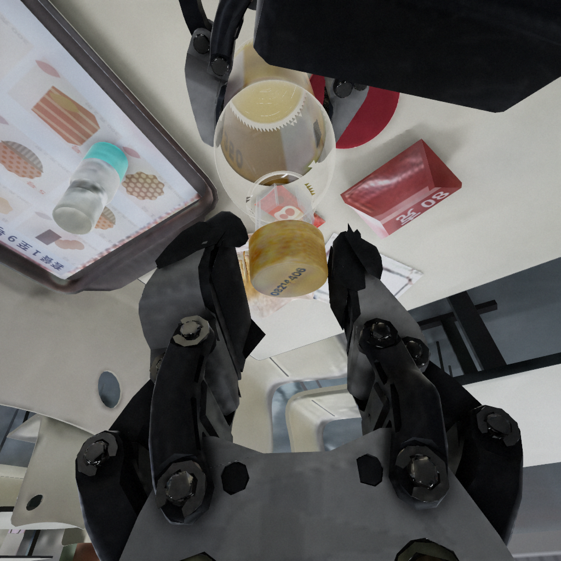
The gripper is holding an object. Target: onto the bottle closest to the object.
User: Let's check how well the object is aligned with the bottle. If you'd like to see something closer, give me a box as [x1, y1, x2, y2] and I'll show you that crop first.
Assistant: [220, 180, 350, 310]
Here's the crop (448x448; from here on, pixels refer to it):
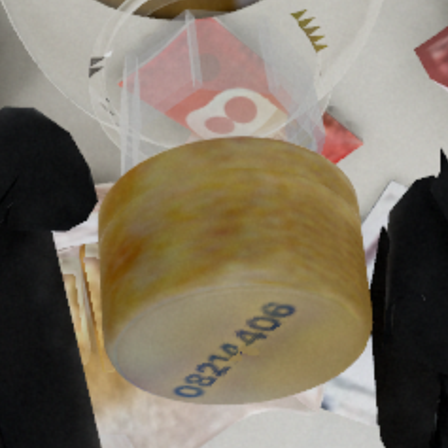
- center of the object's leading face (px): (227, 217)
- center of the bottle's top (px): (223, 162)
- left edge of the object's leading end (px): (99, 230)
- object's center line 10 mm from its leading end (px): (234, 293)
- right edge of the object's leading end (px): (357, 204)
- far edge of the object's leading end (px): (236, 285)
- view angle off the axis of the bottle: 39°
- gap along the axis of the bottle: 6 mm
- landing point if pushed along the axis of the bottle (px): (223, 183)

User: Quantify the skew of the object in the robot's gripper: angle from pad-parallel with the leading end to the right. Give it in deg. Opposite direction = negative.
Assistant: -1

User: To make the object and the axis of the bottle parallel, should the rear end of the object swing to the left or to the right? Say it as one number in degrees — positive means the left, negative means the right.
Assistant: -1

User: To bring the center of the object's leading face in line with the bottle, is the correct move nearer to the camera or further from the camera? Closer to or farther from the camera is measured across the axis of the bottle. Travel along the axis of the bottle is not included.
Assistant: nearer

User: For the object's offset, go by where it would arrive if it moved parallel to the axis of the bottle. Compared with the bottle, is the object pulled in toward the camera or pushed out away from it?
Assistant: Pushed out

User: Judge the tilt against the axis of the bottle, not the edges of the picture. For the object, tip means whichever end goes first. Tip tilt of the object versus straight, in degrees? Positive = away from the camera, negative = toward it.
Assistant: -13°
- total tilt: 13°
